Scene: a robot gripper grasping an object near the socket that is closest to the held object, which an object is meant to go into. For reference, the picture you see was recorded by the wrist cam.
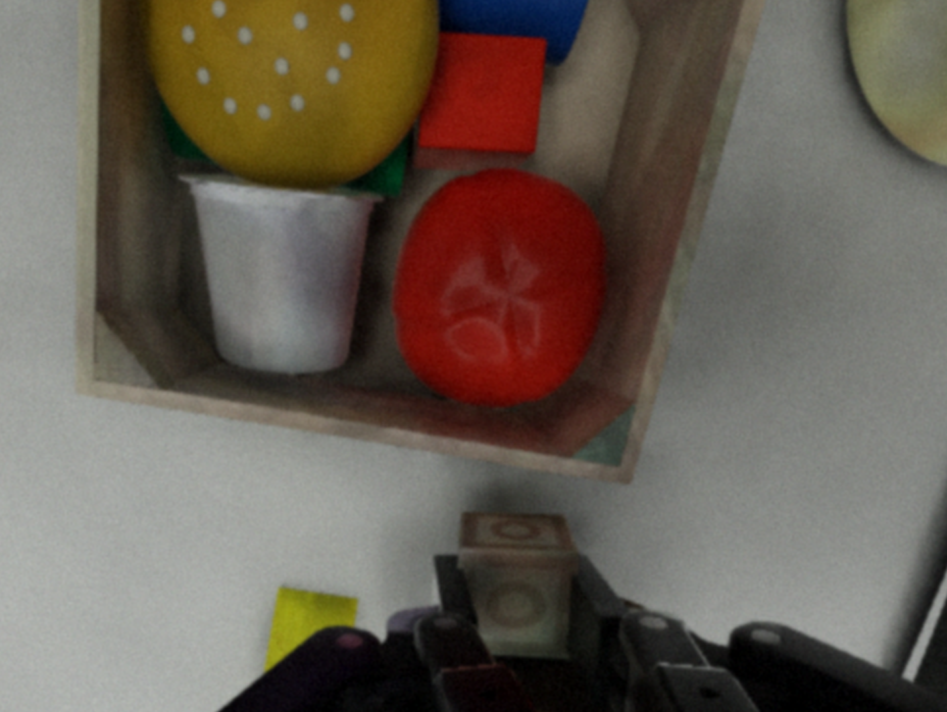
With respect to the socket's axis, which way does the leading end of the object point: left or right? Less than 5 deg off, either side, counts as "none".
none

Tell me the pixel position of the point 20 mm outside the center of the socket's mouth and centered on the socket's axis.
(569, 571)

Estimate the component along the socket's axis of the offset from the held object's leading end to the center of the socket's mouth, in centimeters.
0.24 cm

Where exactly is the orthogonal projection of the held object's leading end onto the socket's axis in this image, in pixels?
(563, 630)

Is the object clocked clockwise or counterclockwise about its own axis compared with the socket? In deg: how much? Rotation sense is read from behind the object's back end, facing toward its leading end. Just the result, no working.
Clockwise, 7 deg

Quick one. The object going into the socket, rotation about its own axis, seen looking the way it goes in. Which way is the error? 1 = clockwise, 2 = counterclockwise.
1

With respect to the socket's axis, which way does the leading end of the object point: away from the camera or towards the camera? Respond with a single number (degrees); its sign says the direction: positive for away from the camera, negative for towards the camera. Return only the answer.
0

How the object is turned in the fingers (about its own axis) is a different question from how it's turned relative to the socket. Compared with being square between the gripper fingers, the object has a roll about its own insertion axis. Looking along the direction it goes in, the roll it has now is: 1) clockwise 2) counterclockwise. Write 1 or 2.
1

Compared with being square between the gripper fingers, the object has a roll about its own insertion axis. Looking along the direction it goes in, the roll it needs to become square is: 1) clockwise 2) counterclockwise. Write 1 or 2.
2

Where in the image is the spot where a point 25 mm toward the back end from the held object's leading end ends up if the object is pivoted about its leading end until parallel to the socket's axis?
(515, 544)

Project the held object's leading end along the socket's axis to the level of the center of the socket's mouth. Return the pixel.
(509, 636)

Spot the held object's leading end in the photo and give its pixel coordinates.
(510, 629)

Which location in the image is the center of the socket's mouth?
(563, 638)

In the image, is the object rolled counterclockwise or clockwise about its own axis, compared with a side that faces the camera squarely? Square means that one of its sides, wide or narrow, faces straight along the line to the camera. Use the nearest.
Counterclockwise
